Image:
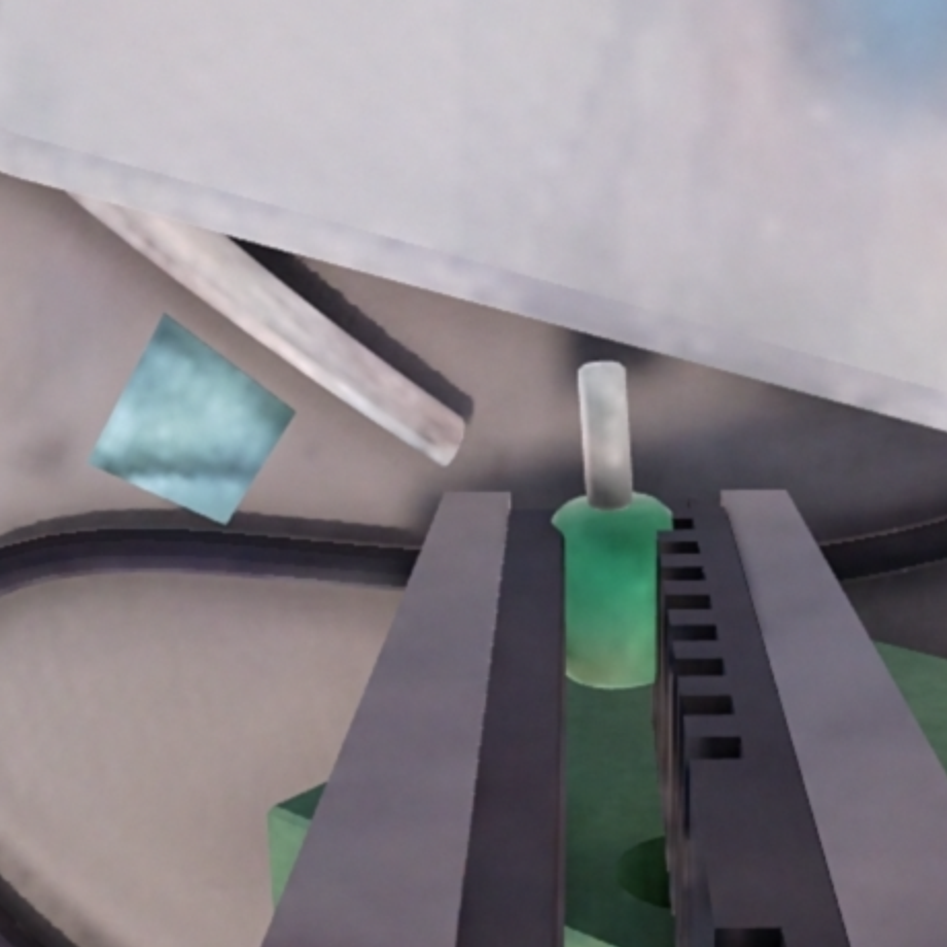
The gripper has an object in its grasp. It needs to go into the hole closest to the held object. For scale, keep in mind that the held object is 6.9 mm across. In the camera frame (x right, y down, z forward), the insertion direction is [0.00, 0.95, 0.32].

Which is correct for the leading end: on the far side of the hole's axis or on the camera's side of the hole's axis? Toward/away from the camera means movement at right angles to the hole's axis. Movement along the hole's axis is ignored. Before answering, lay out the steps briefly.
Leading end at [621, 668], hole at [695, 870]
Gap along the axis ≈ 9.9 mm
Pushed straight in, it lands at [620, 833]
Its miss has a component of 36.2 px away from the camera
Scale that way ≈ 8.63 px/mm
Offset = 36.2 / 8.63 = 4.2 mm
=> Far side

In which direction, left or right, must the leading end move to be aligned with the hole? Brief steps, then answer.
Leading end at [621, 668], hole at [695, 870]
Gap along the axis ≈ 9.9 mm
Pushed straight in, it lands at [620, 833]
Its miss has a component of 75.4 px left
Scale that way ≈ 18.35 px/mm
Offset = 75.4 / 18.35 = 4.1 mm
=> Right

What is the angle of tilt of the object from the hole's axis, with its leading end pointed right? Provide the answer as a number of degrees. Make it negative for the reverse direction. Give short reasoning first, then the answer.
Leading end at [621, 668]
10 mm back along its center line: [609, 489]
If it were straight, that would be at [621, 489]
The difference has a component of 12.3 px left
At about 19.19 px/mm, that's 12.3 / 19.19 = 0.6 mm
Its back end leans asin(0.6 / 10) = 3° that way, so its leading end points right
=> 3

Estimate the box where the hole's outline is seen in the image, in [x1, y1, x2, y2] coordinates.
[615, 833, 776, 911]

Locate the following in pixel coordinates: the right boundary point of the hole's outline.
[777, 872]

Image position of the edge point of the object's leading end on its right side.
[685, 664]

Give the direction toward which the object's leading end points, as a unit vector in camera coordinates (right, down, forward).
[0.06, 0.95, 0.32]

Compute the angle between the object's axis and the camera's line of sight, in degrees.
68 deg

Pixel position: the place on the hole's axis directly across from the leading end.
[698, 699]
